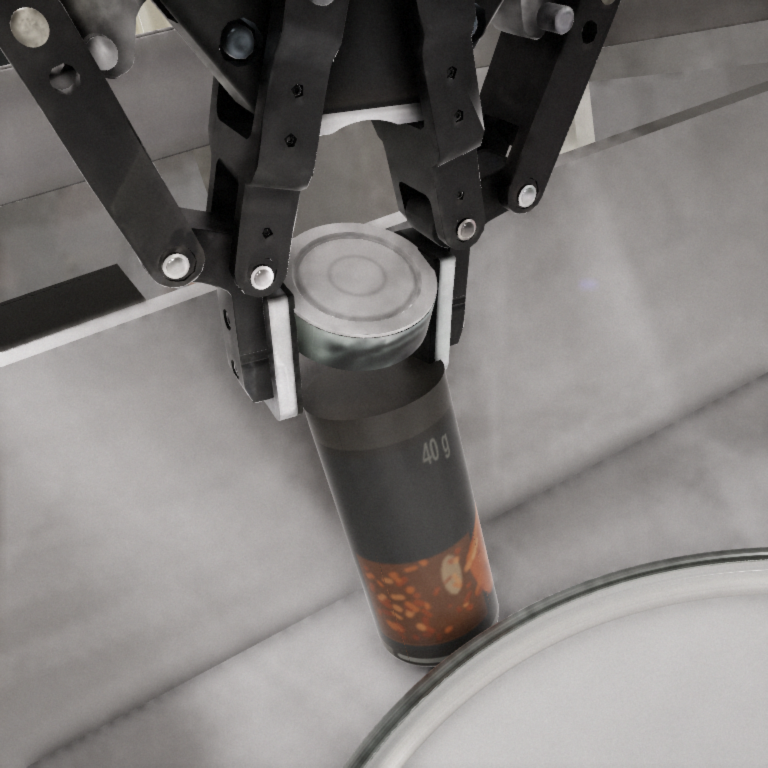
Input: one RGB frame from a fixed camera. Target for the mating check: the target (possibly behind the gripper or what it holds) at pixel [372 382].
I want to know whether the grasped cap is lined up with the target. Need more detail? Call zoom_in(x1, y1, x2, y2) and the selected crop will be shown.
zoom_in(190, 220, 490, 520)
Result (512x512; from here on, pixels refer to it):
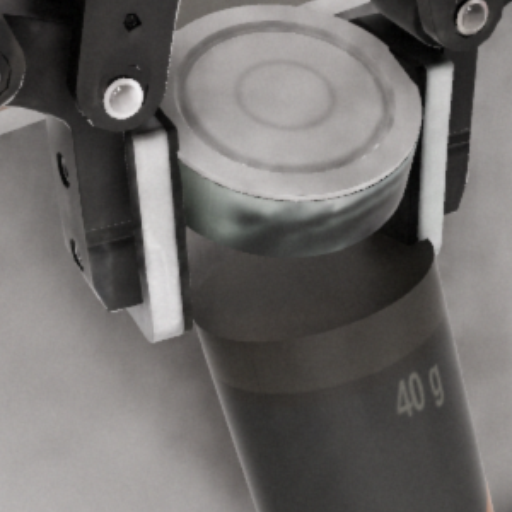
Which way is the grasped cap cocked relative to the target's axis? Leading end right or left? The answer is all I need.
left
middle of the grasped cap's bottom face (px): x=277, y=156
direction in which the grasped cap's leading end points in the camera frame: [-0.13, 0.62, 0.77]
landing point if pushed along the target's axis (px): x=310, y=277
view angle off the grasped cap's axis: 45°
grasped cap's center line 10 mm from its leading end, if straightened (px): x=260, y=94
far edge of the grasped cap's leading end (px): x=271, y=67
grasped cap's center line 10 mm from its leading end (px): x=283, y=108
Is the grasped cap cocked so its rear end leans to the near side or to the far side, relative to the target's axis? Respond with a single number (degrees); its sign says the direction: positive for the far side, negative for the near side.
-29
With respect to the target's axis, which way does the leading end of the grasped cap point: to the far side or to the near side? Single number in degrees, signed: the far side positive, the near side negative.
+29
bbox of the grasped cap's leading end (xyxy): [143, 67, 406, 257]
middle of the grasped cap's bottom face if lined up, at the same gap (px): x=277, y=155
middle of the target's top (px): x=310, y=276
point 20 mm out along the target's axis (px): x=279, y=162
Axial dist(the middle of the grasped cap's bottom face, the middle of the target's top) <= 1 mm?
no
